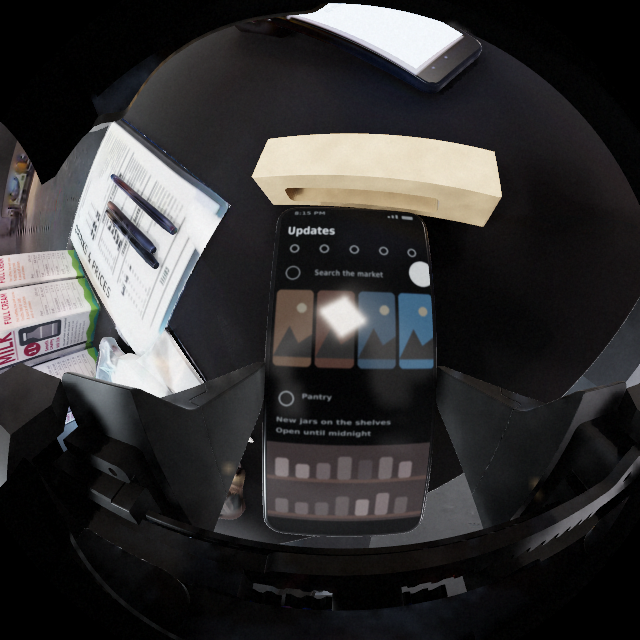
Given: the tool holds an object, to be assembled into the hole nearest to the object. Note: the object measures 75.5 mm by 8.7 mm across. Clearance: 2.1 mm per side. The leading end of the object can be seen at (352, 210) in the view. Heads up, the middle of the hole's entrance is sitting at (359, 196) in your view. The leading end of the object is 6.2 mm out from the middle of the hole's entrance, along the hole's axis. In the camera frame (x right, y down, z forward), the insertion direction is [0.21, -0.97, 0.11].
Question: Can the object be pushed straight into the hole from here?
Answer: No. Tilt the object's tail end 10.1° to the left and 4.4° away from the viewer, pivoting on its leading end. Roll it 12.0° anticlockwise, as seen from its tail end. Shift the object 2.0 mm to the right and 4.8 mm toward the viewer. Then slide it straight in.

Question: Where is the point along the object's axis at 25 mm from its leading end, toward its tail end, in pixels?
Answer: (353, 254)

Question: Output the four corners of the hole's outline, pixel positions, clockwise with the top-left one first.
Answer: (282, 188), (440, 199), (436, 213), (291, 201)

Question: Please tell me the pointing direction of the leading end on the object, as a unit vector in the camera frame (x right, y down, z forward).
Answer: [0.04, -0.98, 0.19]

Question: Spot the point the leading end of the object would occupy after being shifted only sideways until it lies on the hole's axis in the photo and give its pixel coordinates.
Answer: (357, 206)

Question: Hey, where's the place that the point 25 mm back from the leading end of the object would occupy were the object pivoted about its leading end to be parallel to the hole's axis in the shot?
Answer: (343, 254)
